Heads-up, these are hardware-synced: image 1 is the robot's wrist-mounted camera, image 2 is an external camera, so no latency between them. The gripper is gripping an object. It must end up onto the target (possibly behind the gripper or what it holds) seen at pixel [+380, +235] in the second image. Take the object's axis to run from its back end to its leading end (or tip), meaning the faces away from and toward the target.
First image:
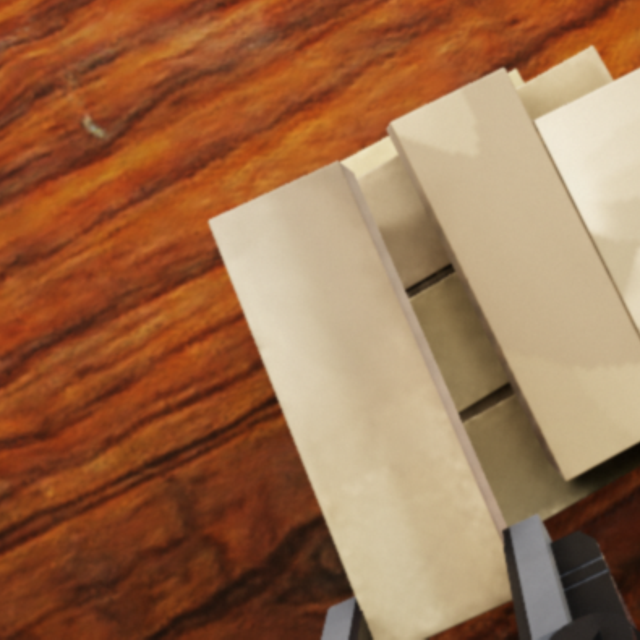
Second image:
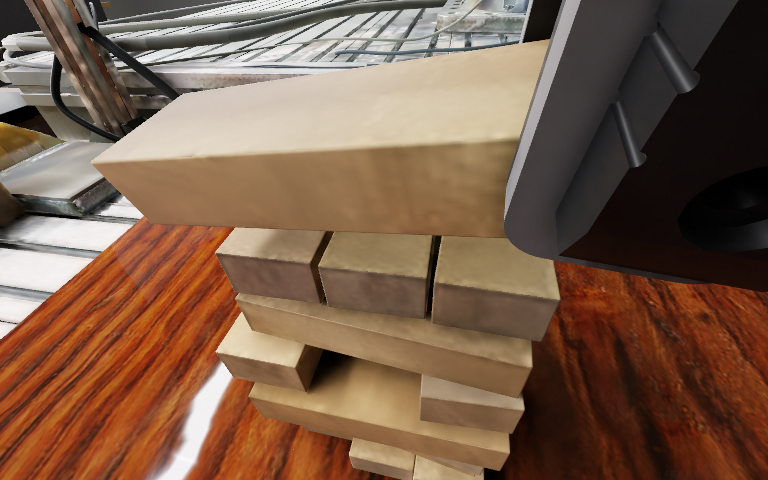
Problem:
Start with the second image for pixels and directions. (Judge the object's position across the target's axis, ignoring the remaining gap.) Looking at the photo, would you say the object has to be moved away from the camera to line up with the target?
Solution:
Yes
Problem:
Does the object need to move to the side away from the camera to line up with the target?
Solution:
Yes
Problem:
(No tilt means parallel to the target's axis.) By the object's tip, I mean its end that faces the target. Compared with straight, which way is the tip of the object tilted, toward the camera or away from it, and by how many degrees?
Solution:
Away from the camera, 4°
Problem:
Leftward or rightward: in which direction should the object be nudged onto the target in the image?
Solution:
Rightward
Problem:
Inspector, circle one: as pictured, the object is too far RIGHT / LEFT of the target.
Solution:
Left
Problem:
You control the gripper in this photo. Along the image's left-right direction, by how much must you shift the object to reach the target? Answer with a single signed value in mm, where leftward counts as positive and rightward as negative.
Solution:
-6.9 mm
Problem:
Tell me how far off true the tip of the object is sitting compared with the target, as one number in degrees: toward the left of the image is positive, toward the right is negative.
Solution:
-11°
